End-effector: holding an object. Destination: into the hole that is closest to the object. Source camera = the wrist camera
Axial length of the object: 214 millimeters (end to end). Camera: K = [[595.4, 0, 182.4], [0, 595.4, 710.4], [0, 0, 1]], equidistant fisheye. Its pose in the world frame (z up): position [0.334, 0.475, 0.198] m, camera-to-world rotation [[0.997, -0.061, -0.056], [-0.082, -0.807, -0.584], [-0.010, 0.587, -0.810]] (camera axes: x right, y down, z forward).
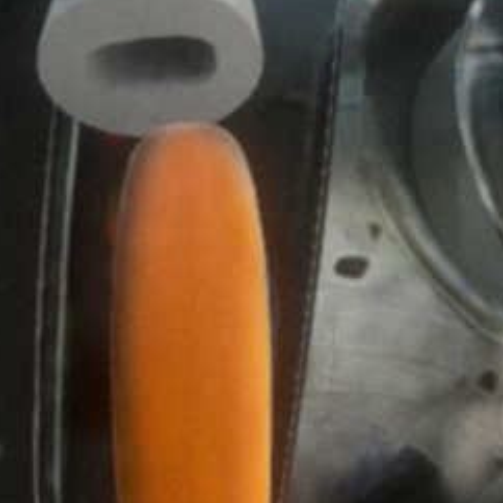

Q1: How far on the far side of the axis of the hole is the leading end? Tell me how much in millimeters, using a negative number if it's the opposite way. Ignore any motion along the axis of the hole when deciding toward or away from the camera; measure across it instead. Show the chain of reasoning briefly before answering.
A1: Leading end at (186, 133), hole at (149, 65)
Gap along the axis ≈ 17.5 mm
Pushed straight in, it lands at (185, 66)
Its miss has a component of 0.4 px to the far side
Scale that way ≈ 5.28 px/mm
Offset = 0.4 / 5.28 = 0.1 mm
So: 0.1
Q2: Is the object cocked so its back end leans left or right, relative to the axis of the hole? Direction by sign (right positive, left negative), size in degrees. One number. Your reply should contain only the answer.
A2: 1
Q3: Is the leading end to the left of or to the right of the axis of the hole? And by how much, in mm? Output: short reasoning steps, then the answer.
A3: Leading end at (186, 133), hole at (149, 65)
Gap along the axis ≈ 17.5 mm
Pushed straight in, it lands at (185, 66)
Its miss has a component of 35.6 px right
Scale that way ≈ 7.61 px/mm
Offset = 35.6 / 7.61 = 4.7 mm
So: 4.7 mm right
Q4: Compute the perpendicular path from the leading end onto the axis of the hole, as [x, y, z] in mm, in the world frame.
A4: [-4.7, 0.4, 0.2]
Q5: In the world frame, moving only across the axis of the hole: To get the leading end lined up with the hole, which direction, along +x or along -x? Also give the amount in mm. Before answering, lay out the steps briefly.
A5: Move right ≈ -4.7 mm, along [1.00, -0.09, -0.04]
Move to the far side ≈ -0.1 mm, along [-0.08, -0.53, -0.85]
x: -4.7 × 1.0 + -0.1 × -0.08 = -4.7 mm
So: 4.7 mm -x
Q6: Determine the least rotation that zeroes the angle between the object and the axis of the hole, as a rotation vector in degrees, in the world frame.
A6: [-16, 1, 0]
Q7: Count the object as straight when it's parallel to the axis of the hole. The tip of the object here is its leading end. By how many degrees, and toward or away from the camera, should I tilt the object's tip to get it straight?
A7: 16 degrees, away from the camera.
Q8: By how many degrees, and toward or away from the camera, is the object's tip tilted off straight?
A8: 16 degrees, toward the camera.
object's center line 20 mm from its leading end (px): (191, 269)
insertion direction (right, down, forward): [-0.01, -1.00, -0.07]
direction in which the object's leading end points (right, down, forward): [-0.02, -0.94, -0.34]
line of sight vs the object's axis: 55°
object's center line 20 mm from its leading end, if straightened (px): (189, 244)
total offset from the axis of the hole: 4.7 mm
